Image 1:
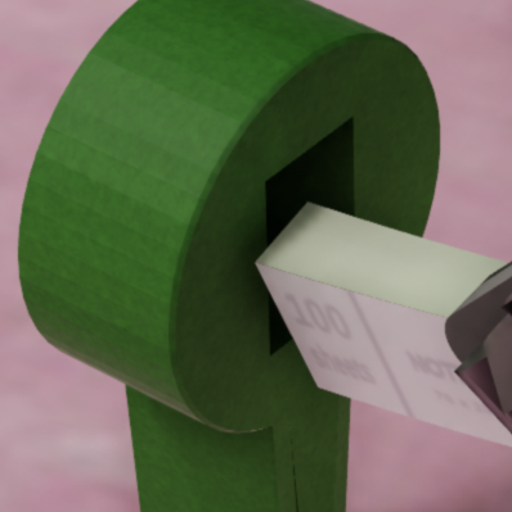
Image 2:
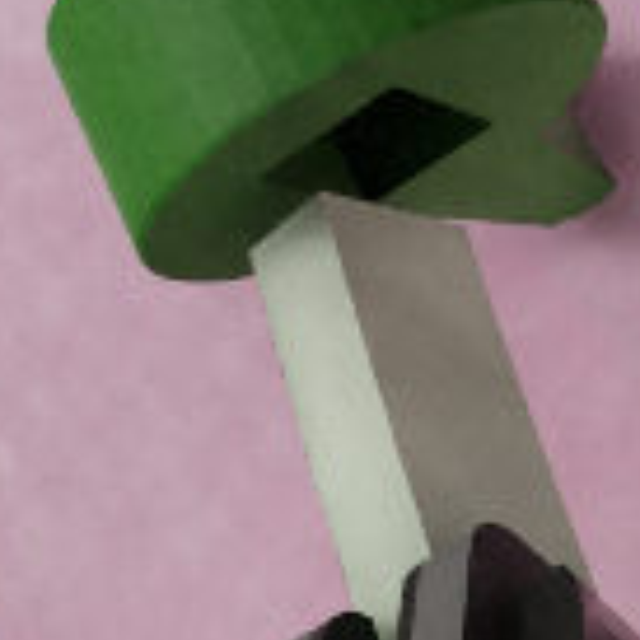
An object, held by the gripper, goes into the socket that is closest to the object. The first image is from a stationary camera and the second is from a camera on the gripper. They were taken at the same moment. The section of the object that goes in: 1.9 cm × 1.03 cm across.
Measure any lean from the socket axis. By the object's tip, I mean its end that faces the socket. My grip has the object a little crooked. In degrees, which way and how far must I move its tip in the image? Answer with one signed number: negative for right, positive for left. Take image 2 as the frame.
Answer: 6°
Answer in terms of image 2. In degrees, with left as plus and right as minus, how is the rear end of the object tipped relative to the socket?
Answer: +6°
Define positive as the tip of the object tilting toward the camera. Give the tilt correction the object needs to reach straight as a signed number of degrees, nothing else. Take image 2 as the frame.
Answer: 12
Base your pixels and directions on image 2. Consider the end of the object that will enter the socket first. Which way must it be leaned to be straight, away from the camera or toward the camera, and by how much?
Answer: Toward the camera, 12°
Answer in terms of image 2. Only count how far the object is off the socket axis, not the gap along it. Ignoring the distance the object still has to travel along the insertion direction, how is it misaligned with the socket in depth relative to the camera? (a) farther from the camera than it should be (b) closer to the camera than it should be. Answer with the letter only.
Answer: a
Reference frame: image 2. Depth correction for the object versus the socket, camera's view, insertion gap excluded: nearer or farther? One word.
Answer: nearer
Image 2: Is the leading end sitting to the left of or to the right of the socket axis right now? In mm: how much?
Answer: 5 mm left
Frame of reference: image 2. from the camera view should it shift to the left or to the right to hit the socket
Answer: to the right
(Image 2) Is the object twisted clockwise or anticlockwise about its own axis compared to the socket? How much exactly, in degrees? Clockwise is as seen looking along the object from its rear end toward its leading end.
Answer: 14 degrees anticlockwise
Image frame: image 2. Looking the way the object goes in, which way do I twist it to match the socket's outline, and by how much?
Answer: Clockwise, 14°
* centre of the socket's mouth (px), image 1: (311, 236)
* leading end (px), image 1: (312, 295)
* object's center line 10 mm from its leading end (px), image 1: (381, 313)
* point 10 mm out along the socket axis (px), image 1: (383, 270)
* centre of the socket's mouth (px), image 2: (380, 150)
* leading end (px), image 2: (359, 238)
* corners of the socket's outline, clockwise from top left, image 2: (252, 181), (394, 85), (496, 123), (368, 207)
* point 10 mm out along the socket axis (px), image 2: (432, 248)
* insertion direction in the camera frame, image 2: [-0.42, -0.78, 0.45]
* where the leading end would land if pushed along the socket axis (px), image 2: (334, 189)
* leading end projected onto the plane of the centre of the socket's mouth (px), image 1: (275, 277)
